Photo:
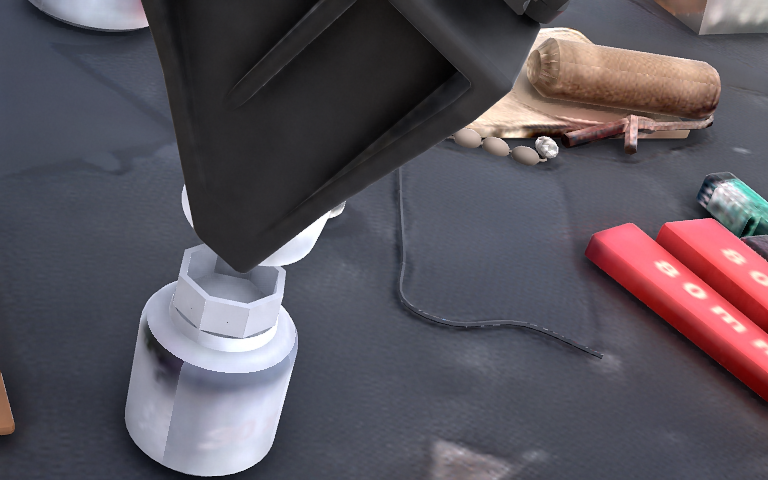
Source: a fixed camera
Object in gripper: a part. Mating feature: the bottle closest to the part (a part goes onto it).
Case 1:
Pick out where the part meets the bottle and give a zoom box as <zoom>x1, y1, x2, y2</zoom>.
<zoom>130, 130, 360, 360</zoom>
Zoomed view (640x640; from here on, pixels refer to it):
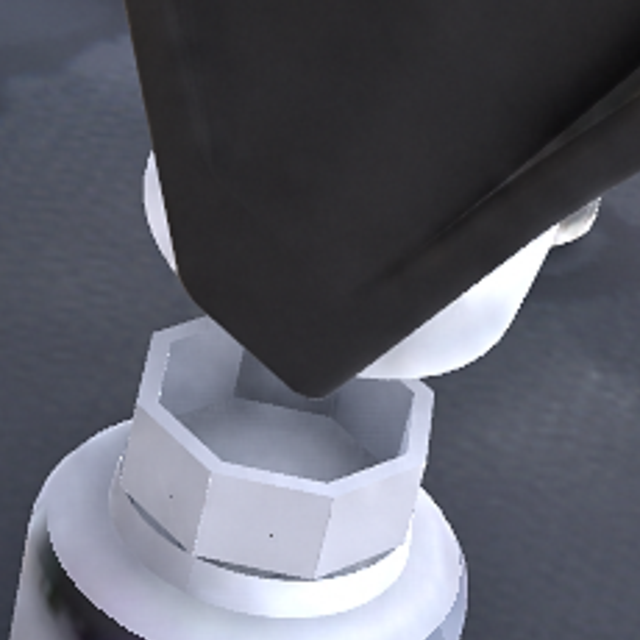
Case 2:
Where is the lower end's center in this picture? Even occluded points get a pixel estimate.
[328, 248]
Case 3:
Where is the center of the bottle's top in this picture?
[288, 397]
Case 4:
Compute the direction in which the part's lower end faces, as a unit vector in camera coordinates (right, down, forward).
[-0.39, 0.68, 0.63]
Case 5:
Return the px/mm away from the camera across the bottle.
8.4
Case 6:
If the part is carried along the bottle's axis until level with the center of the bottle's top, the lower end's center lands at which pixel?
[296, 380]
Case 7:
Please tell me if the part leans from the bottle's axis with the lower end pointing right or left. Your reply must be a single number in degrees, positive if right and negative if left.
-9
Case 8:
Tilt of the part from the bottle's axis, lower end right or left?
left
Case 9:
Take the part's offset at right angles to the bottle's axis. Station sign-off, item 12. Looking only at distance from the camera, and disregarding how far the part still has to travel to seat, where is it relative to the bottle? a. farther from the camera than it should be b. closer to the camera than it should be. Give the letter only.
a
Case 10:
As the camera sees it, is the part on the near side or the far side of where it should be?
the far side
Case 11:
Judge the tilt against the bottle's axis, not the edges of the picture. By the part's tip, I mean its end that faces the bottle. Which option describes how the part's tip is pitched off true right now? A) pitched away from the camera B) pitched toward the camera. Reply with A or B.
A
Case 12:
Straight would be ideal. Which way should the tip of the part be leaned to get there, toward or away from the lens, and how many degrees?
Toward the lens, 8°
